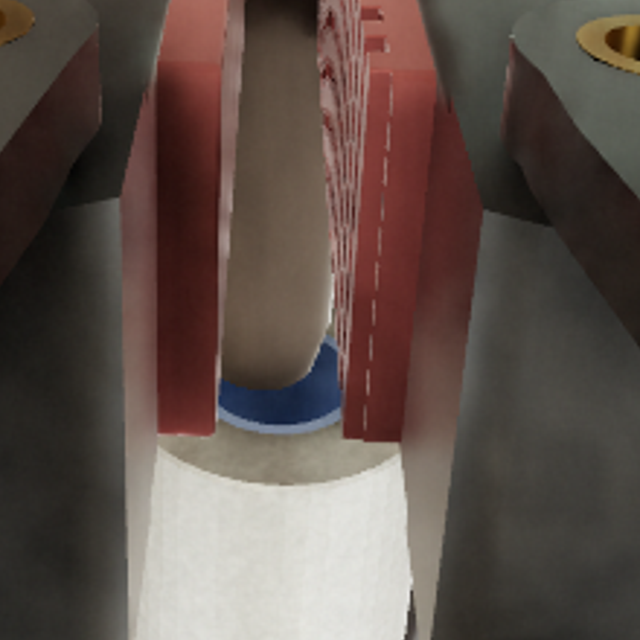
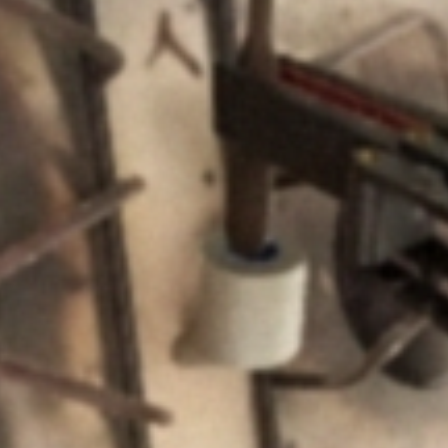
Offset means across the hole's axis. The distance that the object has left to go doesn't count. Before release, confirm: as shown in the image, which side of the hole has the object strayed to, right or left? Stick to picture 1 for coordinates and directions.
Left
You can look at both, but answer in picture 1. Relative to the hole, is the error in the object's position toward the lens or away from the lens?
Away from the lens
